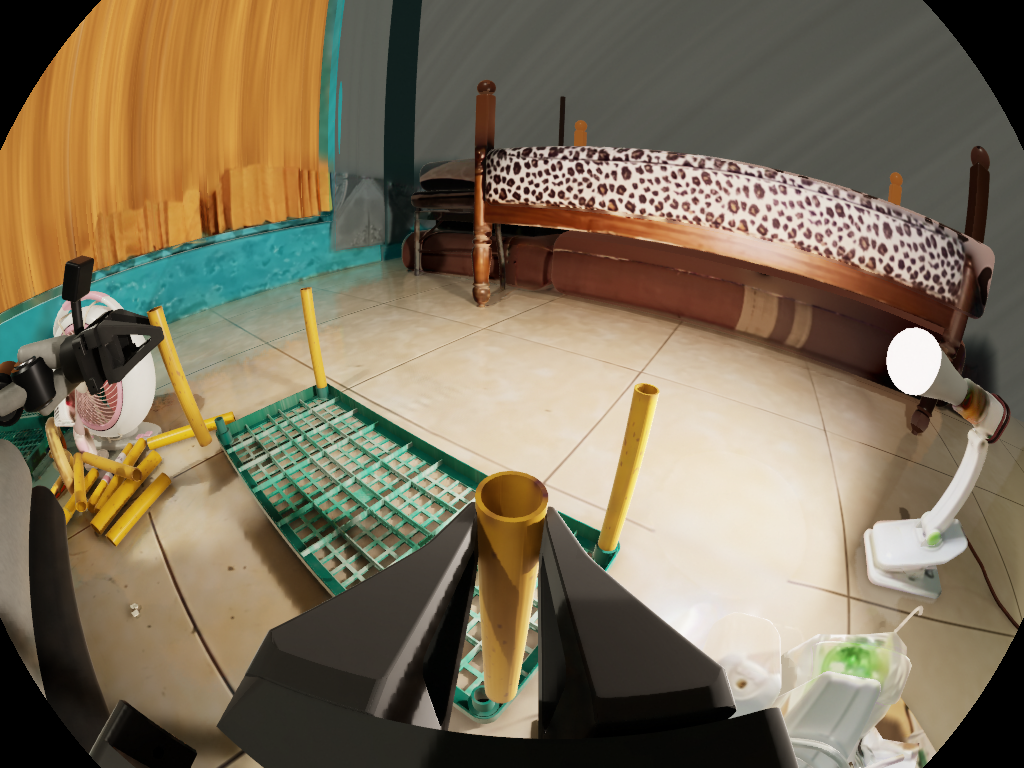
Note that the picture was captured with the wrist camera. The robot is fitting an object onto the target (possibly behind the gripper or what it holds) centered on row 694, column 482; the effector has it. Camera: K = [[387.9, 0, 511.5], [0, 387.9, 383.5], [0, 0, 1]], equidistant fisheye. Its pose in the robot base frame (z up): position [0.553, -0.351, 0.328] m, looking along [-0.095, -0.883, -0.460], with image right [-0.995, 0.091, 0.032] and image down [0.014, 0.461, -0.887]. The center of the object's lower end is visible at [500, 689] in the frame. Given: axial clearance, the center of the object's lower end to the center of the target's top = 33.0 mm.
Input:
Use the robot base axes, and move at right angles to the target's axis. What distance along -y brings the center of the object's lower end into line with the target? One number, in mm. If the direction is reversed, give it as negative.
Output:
6.7

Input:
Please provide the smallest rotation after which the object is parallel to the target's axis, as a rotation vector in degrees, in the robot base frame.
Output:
[1, 0, 0]

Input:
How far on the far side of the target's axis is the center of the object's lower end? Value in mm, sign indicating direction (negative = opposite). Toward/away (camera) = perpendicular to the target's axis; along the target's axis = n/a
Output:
-6.3

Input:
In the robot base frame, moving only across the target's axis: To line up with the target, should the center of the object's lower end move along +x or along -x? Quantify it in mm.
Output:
11.7 mm +x

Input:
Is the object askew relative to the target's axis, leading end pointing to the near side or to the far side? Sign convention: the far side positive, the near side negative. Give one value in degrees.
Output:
1

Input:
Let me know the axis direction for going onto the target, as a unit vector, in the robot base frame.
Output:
[0.00, 0.00, -1.00]

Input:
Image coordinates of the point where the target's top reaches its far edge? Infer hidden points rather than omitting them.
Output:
[482, 685]

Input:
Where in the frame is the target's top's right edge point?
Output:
[494, 694]

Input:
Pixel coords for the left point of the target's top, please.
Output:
[471, 694]

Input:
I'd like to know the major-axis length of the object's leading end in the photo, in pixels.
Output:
32

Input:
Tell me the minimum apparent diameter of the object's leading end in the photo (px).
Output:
28

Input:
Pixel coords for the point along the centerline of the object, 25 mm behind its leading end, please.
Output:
[501, 677]

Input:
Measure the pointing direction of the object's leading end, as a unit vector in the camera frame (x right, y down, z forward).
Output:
[-0.04, 0.88, 0.48]

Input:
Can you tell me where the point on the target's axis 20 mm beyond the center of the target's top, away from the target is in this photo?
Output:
[481, 686]

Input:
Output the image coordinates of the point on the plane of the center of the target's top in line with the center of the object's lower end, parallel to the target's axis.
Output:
[500, 702]
